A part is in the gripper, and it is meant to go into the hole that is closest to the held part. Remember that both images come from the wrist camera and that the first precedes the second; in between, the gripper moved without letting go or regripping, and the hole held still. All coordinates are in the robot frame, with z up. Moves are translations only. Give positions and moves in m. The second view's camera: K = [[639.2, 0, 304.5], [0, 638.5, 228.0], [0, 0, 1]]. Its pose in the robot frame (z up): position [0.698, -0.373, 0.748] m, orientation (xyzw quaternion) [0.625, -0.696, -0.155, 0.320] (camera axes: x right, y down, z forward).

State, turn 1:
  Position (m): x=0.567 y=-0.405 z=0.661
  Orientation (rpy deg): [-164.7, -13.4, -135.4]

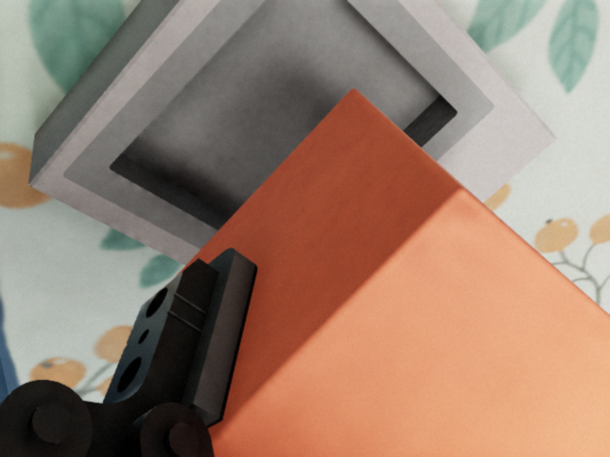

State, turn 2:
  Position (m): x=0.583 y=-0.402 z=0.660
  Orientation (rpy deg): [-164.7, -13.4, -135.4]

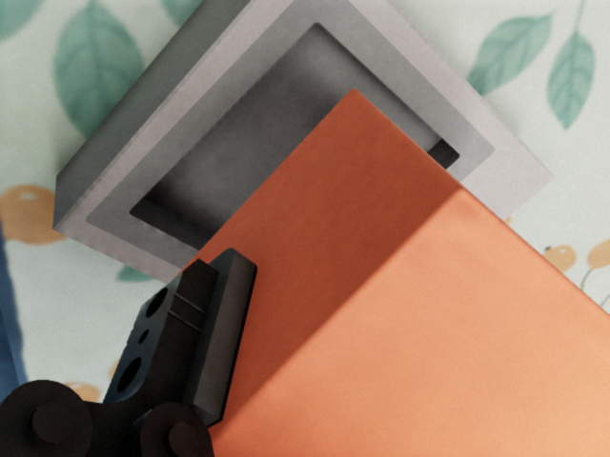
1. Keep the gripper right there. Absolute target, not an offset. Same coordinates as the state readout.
x=0.583 y=-0.402 z=0.660
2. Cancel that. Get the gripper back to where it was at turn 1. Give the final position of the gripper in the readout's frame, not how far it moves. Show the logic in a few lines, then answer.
Now at x=0.583 y=-0.402 z=0.660
Move by x=-0.016 y=-0.003 z=0.001
x: 0.583 - 0.016 = 0.567
y: -0.402 - 0.003 = -0.405
z: 0.660 + 0.001 = 0.661
Final answer: x=0.567 y=-0.405 z=0.661
